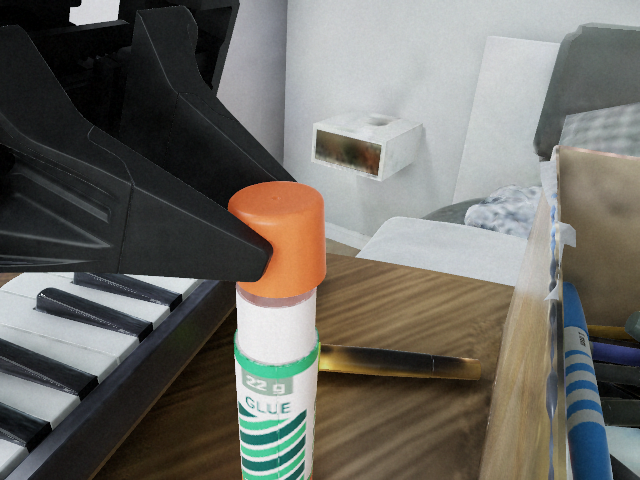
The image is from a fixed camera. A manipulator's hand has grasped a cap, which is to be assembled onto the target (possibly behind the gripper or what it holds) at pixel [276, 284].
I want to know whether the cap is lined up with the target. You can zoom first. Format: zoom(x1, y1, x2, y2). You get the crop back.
zoom(180, 160, 340, 320)
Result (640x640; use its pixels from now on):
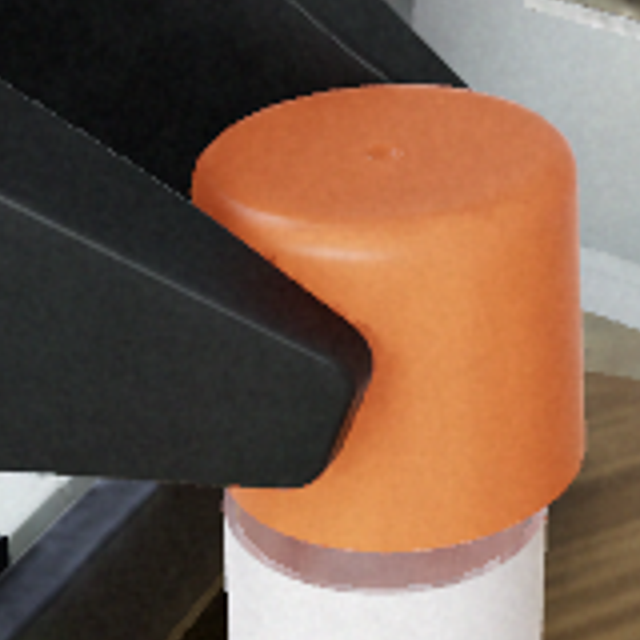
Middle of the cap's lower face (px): x=404, y=449
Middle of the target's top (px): x=386, y=496
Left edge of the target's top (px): x=222, y=497
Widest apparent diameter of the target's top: 323 px
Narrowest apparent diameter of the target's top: 183 px
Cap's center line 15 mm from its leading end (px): x=391, y=262
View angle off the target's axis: 55°
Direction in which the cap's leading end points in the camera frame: [0.02, 0.88, 0.48]
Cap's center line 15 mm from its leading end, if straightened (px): x=404, y=263
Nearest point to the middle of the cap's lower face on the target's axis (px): x=385, y=465
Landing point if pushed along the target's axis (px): x=404, y=479
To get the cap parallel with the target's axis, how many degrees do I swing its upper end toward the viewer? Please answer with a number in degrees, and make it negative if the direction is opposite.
+1
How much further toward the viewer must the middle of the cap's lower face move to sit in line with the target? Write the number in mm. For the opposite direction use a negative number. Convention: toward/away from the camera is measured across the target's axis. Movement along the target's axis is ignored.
+2.1
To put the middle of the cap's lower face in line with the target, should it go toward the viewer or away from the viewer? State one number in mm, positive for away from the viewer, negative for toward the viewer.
-2.1
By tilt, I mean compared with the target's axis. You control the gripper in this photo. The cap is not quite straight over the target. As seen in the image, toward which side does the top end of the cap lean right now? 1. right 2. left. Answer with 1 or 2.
2
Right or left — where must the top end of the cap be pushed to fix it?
It must be pushed to the right.
